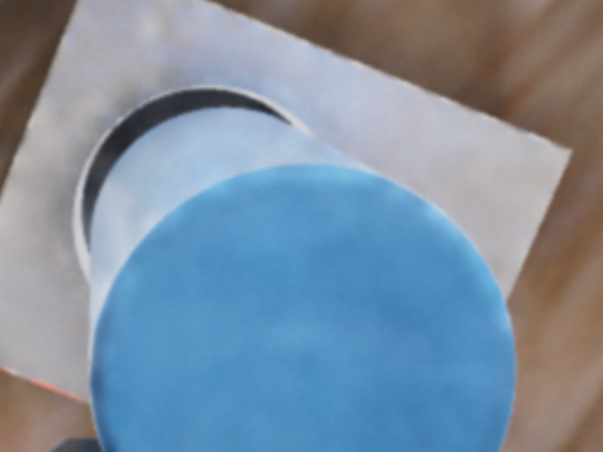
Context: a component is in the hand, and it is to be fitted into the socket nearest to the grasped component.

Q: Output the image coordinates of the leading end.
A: (223,239)

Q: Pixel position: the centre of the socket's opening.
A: (208,222)

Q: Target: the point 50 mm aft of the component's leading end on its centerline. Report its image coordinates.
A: (287,343)

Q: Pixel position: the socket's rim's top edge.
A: (208,85)

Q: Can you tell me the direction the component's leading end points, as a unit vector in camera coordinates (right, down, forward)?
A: [-0.04, -0.16, 0.99]

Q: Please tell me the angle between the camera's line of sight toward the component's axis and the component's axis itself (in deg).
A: 10.6 deg

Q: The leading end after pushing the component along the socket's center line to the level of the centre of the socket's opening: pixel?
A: (222,238)

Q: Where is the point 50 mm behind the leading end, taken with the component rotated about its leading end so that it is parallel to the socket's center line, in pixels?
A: (251,302)

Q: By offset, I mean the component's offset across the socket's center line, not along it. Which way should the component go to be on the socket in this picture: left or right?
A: left

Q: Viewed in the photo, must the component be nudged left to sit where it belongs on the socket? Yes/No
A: Yes

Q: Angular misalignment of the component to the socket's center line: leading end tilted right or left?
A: left

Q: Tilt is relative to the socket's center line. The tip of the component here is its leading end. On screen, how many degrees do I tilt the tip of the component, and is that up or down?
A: 3.6°, down

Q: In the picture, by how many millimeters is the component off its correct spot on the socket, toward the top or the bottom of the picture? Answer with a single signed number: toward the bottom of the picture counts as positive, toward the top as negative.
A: +1.8 mm

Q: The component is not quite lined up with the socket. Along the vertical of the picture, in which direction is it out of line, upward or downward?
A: Downward
